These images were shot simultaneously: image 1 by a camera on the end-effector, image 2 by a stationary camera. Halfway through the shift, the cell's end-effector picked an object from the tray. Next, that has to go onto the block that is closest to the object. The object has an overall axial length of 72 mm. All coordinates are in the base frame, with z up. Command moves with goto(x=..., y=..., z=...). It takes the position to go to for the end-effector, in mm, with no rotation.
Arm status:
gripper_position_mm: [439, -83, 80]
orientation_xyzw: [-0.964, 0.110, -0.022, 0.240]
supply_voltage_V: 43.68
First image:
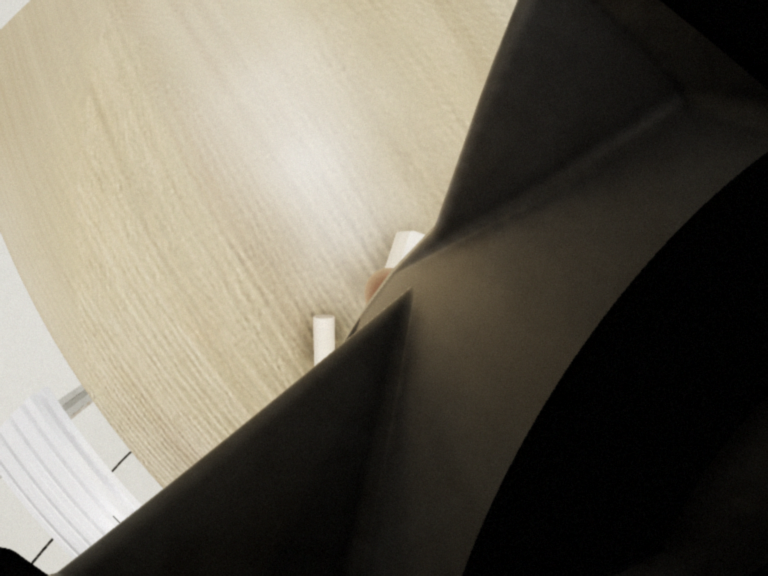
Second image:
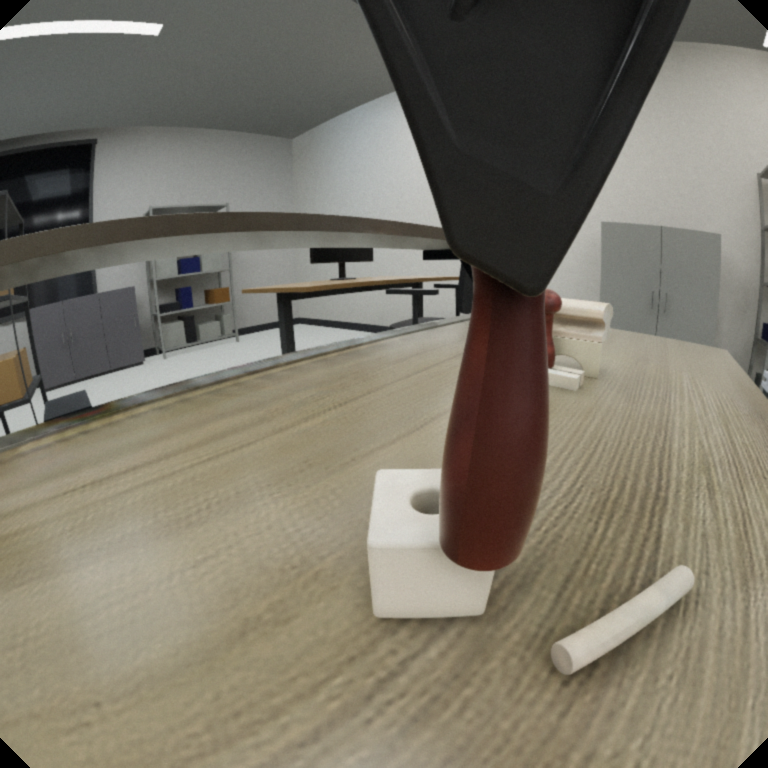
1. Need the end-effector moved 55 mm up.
goto(x=439, y=-83, z=135)
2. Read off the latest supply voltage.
43.68 V
